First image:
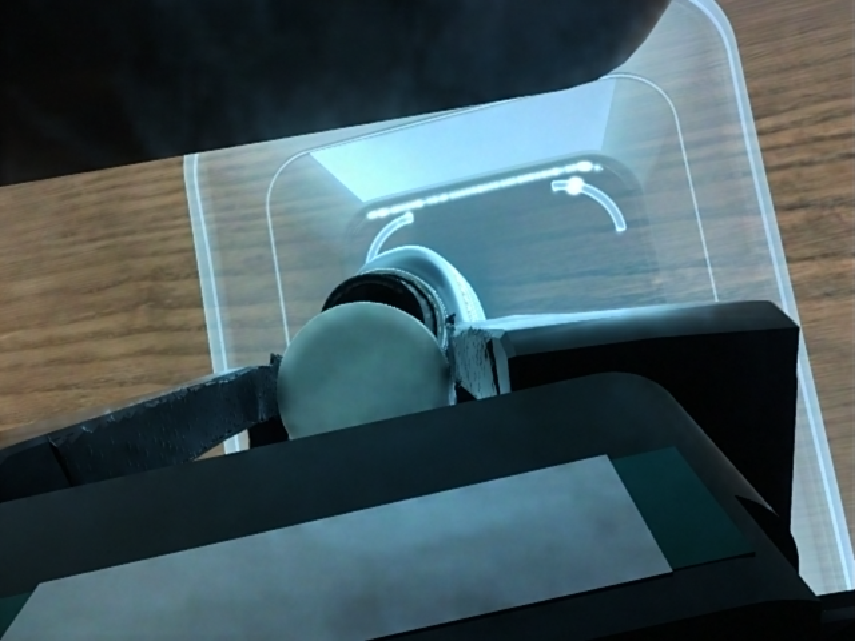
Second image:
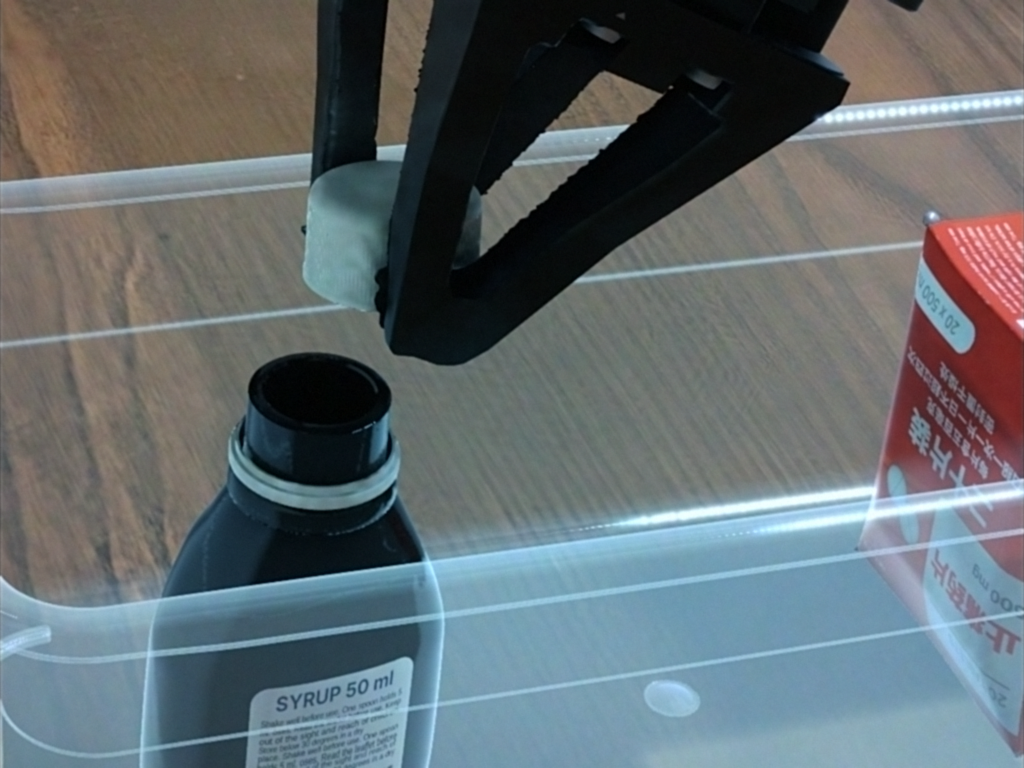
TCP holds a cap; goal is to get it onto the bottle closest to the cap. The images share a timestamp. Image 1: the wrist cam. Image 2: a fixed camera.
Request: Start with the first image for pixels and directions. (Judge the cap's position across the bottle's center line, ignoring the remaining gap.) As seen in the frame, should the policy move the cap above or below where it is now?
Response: Above
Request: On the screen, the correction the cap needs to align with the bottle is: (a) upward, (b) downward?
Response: (a) upward
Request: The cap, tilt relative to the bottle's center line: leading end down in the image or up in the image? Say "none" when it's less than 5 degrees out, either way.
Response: none
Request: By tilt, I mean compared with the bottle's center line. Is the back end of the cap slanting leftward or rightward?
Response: It slants rightward.
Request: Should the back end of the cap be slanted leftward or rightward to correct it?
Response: It should be slanted leftward.
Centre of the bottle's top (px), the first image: [370, 327]
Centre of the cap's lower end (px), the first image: [372, 384]
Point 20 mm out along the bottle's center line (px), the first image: [340, 324]
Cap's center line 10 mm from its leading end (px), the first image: [366, 387]
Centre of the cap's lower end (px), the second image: [391, 278]
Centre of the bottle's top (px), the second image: [320, 390]
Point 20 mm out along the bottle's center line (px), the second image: [330, 291]
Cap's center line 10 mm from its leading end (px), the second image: [394, 223]
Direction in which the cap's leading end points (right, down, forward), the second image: [-0.07, 0.90, 0.44]
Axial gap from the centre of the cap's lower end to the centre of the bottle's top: 18.7 mm
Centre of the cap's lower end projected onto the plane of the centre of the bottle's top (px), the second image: [381, 369]
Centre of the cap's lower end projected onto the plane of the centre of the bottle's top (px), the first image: [396, 379]
